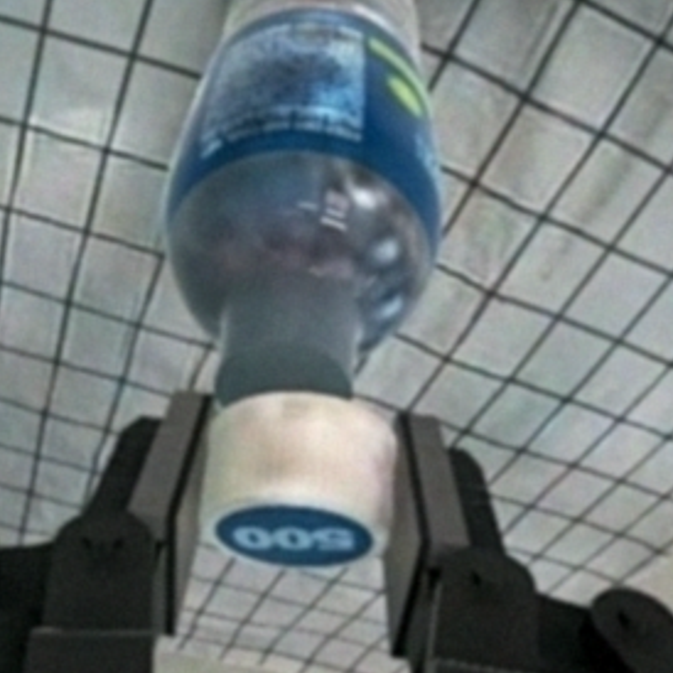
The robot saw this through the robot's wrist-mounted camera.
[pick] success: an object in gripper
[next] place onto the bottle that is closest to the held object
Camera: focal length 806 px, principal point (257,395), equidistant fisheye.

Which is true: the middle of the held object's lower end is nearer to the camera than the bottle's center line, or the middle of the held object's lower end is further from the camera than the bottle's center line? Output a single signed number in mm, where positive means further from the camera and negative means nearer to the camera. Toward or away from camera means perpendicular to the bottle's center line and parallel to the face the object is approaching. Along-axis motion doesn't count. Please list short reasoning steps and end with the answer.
Leading end at (302,443), bottle at (283,392)
Gap along the axis ≈ 13.3 mm
Pushed straight on, it lands at (307,385)
Its miss has a component of 9.4 px nearer to the camera
Scale that way ≈ 3.84 px/mm
Offset = 9.4 / 3.84 = 2.4 mm
Answer: -2.4

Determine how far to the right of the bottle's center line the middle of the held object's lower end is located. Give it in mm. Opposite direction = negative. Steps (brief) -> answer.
Leading end at (302,443), bottle at (283,392)
Gap along the axis ≈ 13.3 mm
Pushed straight on, it lands at (307,385)
Its miss has a component of 23.3 px to the right
Scale that way ≈ 5.64 px/mm
Offset = 23.3 / 5.64 = 4.1 mm
Answer: 4.1

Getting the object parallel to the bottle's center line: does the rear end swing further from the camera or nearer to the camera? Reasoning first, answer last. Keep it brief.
If it were straight, the object would be seen about 51° from end-on
It's seen about 61° from end-on
Its rear end leans 61 - 51 = 10° further from the camera, so its leading end points nearer to the camera
Answer: nearer

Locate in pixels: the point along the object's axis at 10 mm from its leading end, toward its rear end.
(297,498)

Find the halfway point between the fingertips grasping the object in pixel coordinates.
(299,470)

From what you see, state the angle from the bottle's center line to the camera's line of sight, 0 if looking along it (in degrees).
47

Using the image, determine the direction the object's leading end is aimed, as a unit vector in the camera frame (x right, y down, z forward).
[0.10, -0.84, 0.54]

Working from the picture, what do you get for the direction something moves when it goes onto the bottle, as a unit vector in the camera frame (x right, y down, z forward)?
[0.10, -0.73, 0.67]
